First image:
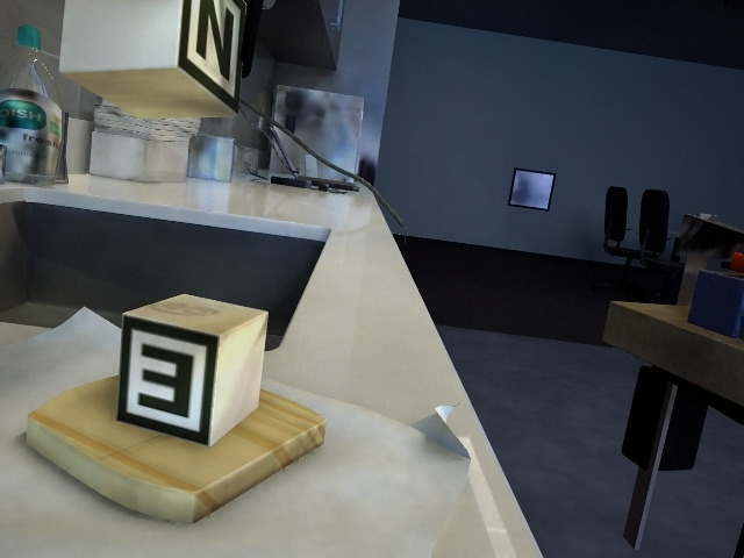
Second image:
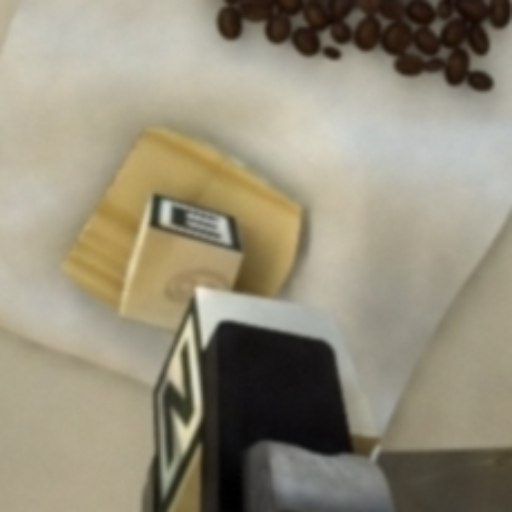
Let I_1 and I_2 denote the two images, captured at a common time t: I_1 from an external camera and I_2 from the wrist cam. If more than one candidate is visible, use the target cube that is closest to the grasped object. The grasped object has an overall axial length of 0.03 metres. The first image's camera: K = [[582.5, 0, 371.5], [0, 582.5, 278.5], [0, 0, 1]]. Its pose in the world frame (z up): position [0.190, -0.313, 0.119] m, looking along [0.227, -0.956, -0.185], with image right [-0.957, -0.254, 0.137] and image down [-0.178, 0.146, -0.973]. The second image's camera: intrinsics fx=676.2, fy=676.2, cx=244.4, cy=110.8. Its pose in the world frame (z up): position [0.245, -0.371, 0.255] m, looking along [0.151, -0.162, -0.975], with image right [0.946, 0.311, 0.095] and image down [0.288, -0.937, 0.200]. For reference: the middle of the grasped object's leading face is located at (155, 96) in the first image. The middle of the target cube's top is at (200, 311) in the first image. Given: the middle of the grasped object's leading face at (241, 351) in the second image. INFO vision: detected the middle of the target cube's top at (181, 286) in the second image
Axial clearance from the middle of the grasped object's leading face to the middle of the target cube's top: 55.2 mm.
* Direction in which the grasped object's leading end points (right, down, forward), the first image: [-0.06, 1.00, -0.08]
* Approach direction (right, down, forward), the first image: [-0.14, 0.97, 0.18]
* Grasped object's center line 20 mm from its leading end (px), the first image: (162, 17)
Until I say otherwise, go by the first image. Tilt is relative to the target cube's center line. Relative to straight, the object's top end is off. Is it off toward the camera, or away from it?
away
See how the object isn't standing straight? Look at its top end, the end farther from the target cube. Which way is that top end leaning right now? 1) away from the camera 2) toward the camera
1
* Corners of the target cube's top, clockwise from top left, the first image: (119, 312), (183, 293), (270, 311), (220, 334)
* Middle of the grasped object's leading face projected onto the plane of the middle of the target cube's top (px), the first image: (140, 317)
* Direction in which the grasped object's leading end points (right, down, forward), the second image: [-0.15, -0.45, 0.88]
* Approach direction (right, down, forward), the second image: [-0.09, -0.20, 0.98]
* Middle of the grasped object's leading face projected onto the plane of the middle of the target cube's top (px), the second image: (224, 245)
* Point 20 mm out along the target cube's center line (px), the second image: (181, 321)
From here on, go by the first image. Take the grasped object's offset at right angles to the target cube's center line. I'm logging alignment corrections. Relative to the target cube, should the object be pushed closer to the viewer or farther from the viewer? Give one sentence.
It should be pushed farther from the viewer.
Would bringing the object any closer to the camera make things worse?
Yes
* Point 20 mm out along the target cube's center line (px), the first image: (206, 241)
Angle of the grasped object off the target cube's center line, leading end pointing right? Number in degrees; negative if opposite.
-1
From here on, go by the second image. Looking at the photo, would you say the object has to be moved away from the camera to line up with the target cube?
Yes
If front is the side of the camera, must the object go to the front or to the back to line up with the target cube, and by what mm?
To the back, 11.3 mm.
